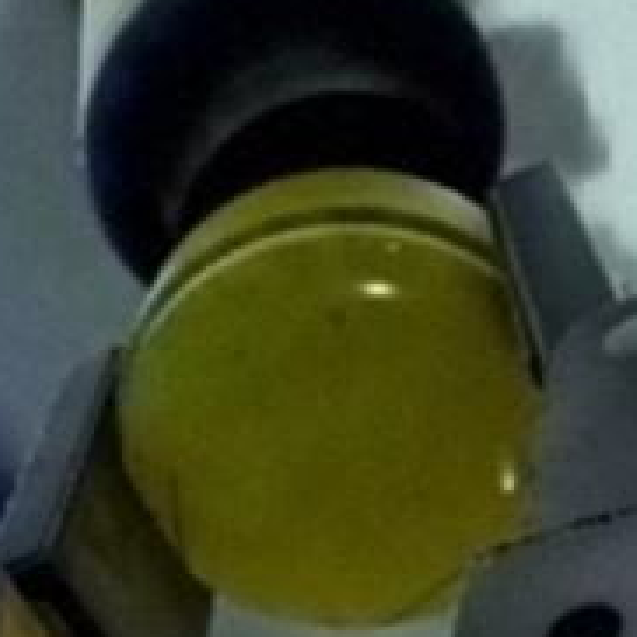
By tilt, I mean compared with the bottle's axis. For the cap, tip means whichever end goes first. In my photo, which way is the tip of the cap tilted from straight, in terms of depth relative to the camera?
Away from the camera
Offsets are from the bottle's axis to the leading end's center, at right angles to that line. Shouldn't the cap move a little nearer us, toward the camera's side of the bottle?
Yes
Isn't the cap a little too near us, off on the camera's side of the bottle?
No
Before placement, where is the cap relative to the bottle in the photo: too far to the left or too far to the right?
It's too far to the left.
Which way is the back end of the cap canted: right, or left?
It's canted left.
